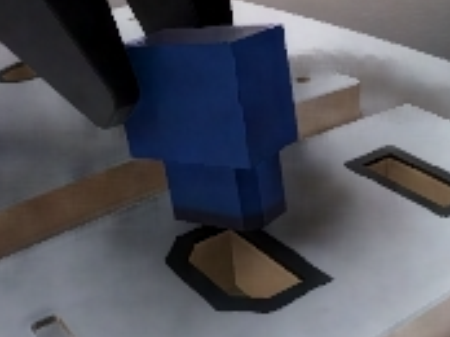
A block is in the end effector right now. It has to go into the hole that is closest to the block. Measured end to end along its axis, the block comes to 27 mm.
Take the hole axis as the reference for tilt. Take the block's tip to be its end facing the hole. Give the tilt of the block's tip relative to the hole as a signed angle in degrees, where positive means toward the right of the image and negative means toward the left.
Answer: +4°
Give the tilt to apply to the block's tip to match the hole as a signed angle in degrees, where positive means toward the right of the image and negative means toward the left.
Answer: -4°
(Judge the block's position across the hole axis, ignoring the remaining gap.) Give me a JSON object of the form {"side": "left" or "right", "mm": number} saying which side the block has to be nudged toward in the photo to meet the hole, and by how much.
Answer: {"side": "right", "mm": 1}
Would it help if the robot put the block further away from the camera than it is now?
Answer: No
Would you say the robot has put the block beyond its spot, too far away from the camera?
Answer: Yes
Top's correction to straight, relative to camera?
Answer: 7° toward the camera.
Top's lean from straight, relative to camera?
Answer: 7° away from the camera.
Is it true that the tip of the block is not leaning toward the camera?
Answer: No
